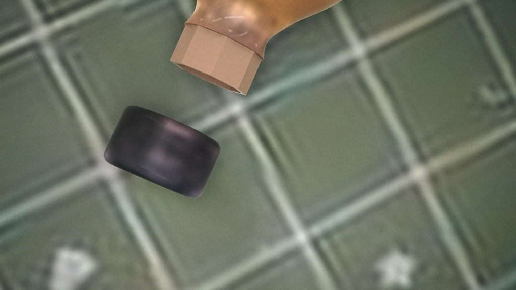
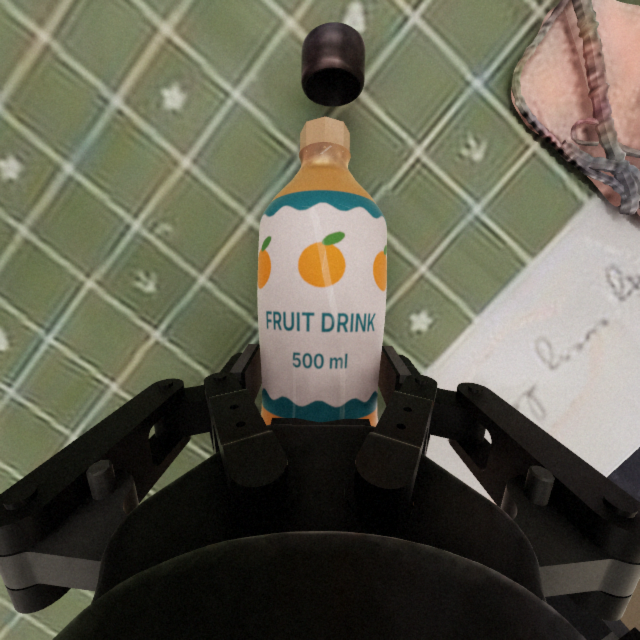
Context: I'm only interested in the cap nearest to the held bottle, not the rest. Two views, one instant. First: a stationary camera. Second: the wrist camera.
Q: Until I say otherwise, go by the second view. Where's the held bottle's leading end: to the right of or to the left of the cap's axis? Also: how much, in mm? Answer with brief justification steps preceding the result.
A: Leading end at [325, 133], cap at [332, 89]
Gap along the axis ≈ 17.2 mm
Pushed straight in, it lands at [325, 95]
Its miss has a component of 6.9 px to the left
Scale that way ≈ 2.07 px/mm
Offset = 6.9 / 2.07 = 3.3 mm
=> left, 3.3 mm
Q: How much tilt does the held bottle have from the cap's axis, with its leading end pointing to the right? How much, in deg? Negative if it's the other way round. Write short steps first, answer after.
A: Leading end at [325, 133]
50 mm back along its center line: [322, 234]
If it were straight, that would be at [322, 236]
The difference has a component of 0.0 px to the left
At about 1.93 px/mm, that's 0.0 / 1.93 = 0.0 mm
Its rear end leans asin(0.0 / 50) = 0° that way
=> 0
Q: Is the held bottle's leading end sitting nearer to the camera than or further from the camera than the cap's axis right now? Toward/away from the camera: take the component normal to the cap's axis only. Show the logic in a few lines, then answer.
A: The second view: leading end at [325, 133], cap at [332, 89]
The first view: leading end at [208, 78], cap at [174, 124]
Let g be the gap along the axis, d the offset away from the second view's camera, and s the offset to the right in the second view
s ≈ -3.3 mm
In the second view it looks 17.1 mm out along the axis: 0.85 g + 0.52 d + 0.01 s = 17.1
In the first view it looks 16.7 mm out along the axis: 1.0 g - 0.09 d = 16.7
Solving: g = 17.1 mm, d = 4.9 mm
=> further
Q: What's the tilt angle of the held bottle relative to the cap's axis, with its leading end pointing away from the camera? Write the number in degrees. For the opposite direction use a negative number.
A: +5
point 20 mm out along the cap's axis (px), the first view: [203, 62]
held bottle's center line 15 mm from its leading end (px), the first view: [228, 32]
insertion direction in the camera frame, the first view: [-0.39, 0.91, -0.11]
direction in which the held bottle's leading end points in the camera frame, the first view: [-0.41, 0.91, -0.02]
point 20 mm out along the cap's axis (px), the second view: [331, 134]
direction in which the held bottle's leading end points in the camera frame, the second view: [0.02, -1.00, -0.04]
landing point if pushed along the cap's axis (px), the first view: [184, 130]
